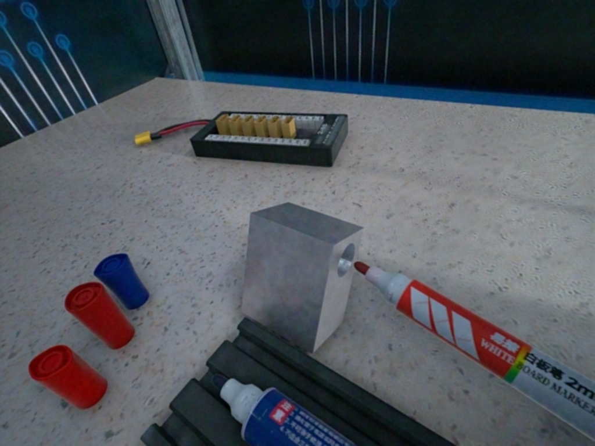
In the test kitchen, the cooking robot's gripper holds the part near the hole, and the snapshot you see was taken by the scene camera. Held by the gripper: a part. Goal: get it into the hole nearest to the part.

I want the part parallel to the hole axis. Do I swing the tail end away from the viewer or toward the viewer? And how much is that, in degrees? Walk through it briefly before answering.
If it were straight, the part would be seen about 73° from end-on
It's seen about 69° from end-on
Its tail end leans 73 - 69 = 4° toward the viewer, so its leading end points away from the viewer
Answer: 4° away
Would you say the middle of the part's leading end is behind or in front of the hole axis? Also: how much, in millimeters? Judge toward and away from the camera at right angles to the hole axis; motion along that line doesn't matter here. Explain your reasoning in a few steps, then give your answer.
Leading end at (354, 263), hole at (346, 260)
Gap along the axis ≈ 1.4 mm
Pushed straight in, it lands at (351, 262)
Its miss has a component of 5.5 px away from the viewer
Scale that way ≈ 0.71 px/mm
Offset = 5.5 / 0.71 = 7.7 mm
Answer: 7.7 mm behind
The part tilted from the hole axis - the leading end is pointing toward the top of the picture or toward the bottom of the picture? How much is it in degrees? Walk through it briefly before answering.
Leading end at (354, 263)
50 mm back along its center line: (462, 329)
If it were straight, that would be at (471, 310)
The difference has a component of 21.2 px toward the bottom of the picture
At about 2.63 px/mm, that's 21.2 / 2.63 = 8.1 mm
Its tail end leans asin(8.1 / 50) = 9° that way, so its leading end points toward the top of the picture
Answer: 9° up
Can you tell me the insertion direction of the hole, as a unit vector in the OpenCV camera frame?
[-0.82, -0.30, 0.49]
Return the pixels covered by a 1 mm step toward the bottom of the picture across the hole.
2.3
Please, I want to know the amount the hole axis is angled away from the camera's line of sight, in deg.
71
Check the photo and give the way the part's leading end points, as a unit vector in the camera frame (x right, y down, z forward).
[-0.72, -0.43, 0.55]
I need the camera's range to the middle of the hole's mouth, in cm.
14.6 cm
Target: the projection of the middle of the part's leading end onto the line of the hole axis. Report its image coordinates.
(349, 261)
